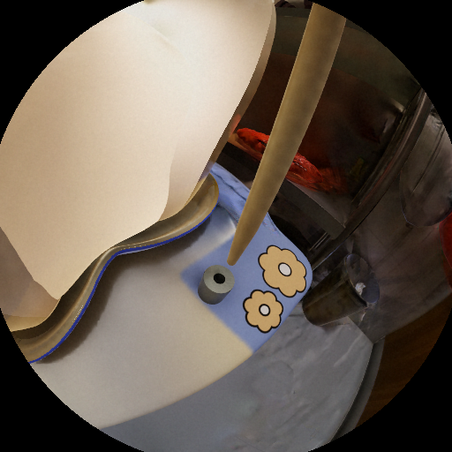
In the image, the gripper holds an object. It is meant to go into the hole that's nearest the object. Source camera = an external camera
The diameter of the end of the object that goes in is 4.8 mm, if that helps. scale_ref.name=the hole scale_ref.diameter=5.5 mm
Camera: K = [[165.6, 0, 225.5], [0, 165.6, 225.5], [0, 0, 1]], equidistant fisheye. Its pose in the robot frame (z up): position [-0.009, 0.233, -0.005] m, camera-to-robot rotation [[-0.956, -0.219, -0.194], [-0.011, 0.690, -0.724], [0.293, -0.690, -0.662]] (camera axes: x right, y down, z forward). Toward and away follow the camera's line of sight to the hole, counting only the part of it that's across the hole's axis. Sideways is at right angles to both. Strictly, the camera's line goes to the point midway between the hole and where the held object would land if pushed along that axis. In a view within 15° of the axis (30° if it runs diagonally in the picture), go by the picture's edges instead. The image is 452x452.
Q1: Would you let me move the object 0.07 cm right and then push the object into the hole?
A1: No. That move goes the wrong way. Tilt the object's back end 3° right and 7° to the far side, pivoting on its bottom. Move the object 0.07 cm left. Then slide it straight in.
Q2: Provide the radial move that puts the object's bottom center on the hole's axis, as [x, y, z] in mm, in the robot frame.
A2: [0.6, -0.3, 0.0]
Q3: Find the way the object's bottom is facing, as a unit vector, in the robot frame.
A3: [-0.10, -0.09, -0.99]
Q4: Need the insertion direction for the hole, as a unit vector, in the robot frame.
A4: [0.00, 0.00, -1.00]
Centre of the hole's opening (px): [219, 278]
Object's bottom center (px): [230, 262]
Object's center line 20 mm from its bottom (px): [246, 229]
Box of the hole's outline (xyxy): [213, 273, 225, 283]
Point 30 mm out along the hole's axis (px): [244, 235]
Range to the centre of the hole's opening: 7.6 cm
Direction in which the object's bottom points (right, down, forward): [-0.20, 0.64, 0.74]
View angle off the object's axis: 31°
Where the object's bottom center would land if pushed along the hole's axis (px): [220, 279]
